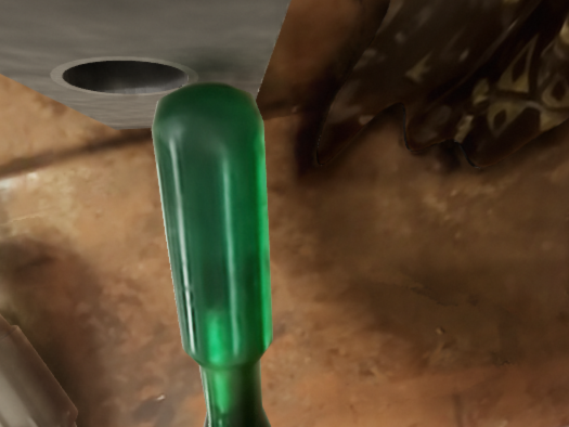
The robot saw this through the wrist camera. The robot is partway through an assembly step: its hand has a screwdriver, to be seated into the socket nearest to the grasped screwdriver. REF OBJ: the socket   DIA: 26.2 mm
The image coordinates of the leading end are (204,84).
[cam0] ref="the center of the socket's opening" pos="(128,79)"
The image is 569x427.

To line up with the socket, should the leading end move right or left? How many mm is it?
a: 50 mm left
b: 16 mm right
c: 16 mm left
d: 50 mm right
c
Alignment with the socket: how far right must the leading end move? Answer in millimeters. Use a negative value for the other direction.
-16
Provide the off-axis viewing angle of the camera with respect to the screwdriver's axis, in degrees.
78.0 degrees
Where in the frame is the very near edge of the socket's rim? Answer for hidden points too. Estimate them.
(119,60)
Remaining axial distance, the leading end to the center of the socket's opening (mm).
3 mm
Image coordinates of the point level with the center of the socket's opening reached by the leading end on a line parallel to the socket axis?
(202,67)
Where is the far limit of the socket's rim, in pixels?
(134,93)
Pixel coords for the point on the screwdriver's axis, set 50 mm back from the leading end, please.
(224,313)
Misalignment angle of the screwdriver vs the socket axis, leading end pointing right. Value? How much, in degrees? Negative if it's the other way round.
-1.1
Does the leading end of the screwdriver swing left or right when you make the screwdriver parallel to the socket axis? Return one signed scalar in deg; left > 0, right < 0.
-1.1
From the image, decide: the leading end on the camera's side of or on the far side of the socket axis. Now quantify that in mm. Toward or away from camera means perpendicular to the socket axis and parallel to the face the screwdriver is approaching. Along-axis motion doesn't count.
Camera's side, 8 mm
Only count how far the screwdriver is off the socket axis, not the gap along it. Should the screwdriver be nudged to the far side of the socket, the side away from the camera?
Yes
